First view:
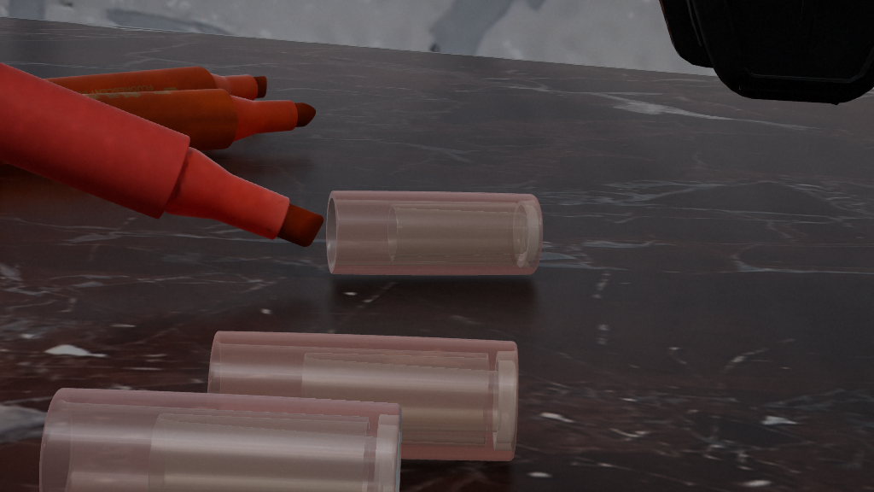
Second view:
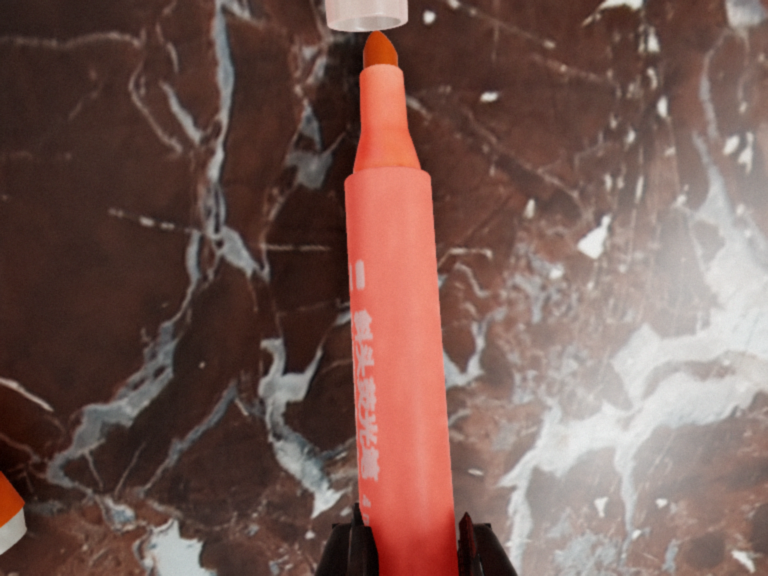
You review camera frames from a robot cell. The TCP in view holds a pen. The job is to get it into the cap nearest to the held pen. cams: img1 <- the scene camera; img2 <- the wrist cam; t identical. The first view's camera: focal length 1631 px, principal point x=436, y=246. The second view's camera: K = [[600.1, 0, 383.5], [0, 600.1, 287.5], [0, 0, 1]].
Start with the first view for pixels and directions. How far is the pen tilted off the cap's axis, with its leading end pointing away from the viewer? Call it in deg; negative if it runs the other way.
4

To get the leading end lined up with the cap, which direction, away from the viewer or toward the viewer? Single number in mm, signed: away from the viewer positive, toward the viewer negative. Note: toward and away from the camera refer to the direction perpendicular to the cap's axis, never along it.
1.9

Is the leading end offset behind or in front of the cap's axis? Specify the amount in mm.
in front, 1.9 mm

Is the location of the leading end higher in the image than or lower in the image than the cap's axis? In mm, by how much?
lower, 0.2 mm
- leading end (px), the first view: x=319, y=233
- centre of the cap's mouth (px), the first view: x=331, y=232
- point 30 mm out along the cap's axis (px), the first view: x=154, y=231
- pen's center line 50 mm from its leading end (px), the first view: x=36, y=125
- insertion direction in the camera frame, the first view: [0.98, 0.00, 0.20]
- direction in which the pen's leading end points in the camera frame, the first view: [0.90, 0.35, 0.26]
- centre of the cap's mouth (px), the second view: x=367, y=23
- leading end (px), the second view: x=379, y=37
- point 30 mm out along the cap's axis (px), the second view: x=378, y=194
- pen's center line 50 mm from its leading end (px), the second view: x=395, y=318
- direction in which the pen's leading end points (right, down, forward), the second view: [-0.06, -0.99, 0.13]
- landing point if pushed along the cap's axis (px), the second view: x=378, y=22
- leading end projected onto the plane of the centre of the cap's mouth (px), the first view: x=333, y=233

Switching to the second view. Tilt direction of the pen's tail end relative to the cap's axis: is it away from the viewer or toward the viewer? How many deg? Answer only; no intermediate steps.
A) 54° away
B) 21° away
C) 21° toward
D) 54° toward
C

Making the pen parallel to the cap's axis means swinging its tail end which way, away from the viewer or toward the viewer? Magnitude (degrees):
away, 21°
